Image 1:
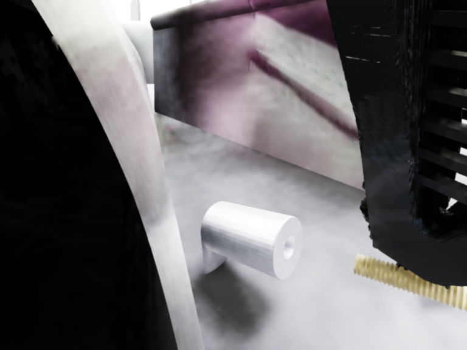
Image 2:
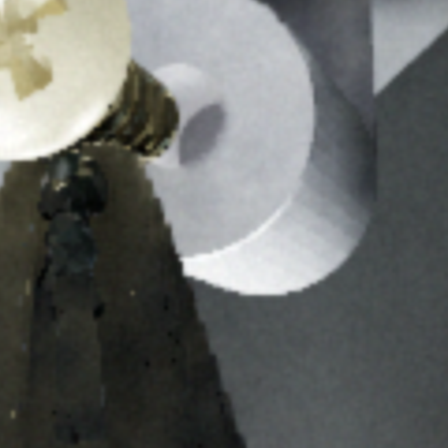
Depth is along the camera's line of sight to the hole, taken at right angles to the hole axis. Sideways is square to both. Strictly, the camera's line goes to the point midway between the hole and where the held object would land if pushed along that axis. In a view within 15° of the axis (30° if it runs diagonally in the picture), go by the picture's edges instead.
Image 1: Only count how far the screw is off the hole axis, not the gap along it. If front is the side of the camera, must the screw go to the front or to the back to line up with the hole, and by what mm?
To the back, 4.8 mm.
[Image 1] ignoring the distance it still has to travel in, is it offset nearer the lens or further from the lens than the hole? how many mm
nearer the lens, 4.8 mm
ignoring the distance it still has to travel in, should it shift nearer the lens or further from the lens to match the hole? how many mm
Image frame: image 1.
further from the lens, 4.8 mm
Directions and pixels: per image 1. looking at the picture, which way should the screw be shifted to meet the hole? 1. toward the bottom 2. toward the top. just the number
1
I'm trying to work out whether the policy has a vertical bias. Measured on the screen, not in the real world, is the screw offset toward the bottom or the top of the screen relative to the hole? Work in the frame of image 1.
Top
